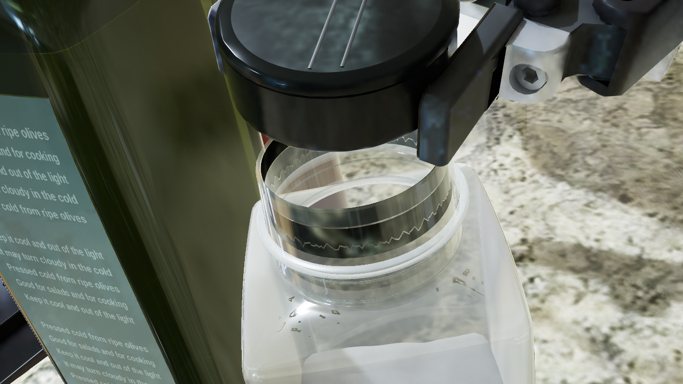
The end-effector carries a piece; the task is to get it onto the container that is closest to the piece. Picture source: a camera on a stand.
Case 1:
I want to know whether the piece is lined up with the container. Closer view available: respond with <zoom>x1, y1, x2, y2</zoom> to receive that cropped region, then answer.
<zoom>130, 0, 510, 380</zoom>
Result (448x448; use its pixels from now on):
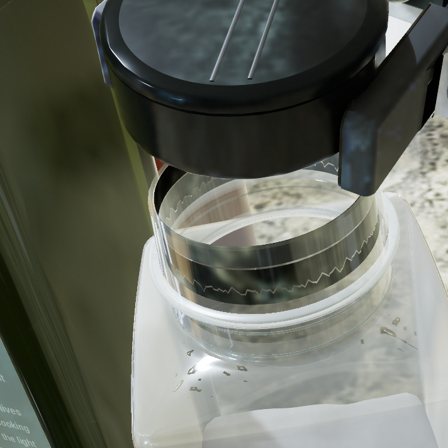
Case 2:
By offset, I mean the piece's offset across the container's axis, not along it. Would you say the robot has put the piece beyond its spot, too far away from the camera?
Yes
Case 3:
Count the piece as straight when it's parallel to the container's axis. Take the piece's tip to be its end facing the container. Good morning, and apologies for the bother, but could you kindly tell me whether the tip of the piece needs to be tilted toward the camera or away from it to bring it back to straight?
Toward
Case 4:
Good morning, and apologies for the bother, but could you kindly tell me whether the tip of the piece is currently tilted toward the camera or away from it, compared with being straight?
Away
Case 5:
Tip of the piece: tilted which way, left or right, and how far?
3.3° to the left
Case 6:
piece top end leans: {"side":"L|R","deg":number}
{"side":"R","deg":3.3}
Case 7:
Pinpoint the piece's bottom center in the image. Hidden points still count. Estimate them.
(250, 85)
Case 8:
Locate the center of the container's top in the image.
(260, 176)
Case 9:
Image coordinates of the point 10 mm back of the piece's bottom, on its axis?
(246, 45)
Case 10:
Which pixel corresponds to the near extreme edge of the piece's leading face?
(265, 179)
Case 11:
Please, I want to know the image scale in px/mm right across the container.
4.8
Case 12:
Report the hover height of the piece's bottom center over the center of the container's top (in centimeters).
1.7
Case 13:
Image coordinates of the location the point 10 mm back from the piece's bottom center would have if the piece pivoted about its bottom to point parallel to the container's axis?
(242, 40)
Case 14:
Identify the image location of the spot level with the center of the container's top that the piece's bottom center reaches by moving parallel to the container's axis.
(262, 155)
